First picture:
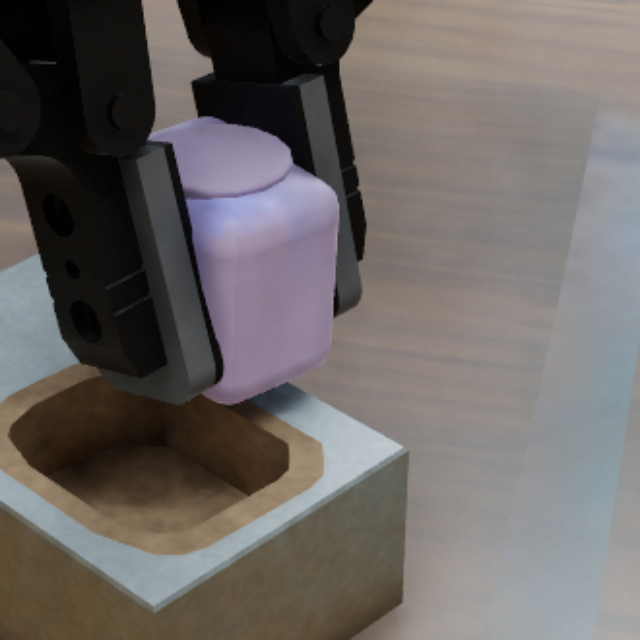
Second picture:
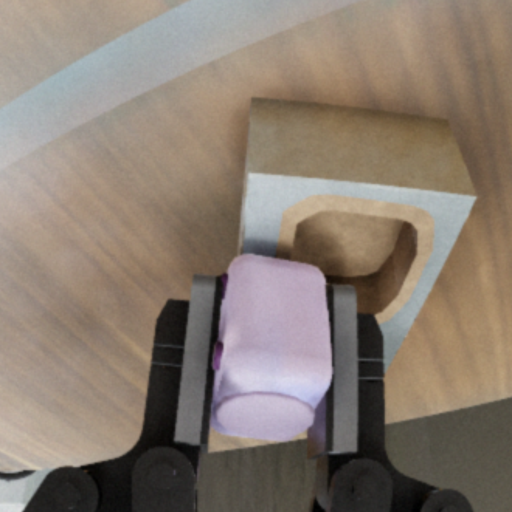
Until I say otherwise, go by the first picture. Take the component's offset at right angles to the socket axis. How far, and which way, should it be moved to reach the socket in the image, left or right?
11 mm left

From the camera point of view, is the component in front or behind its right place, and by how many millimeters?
Behind, 17 mm

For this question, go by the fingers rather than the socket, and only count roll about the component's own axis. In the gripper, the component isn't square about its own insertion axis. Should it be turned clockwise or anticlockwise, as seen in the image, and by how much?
anticlockwise, 6°
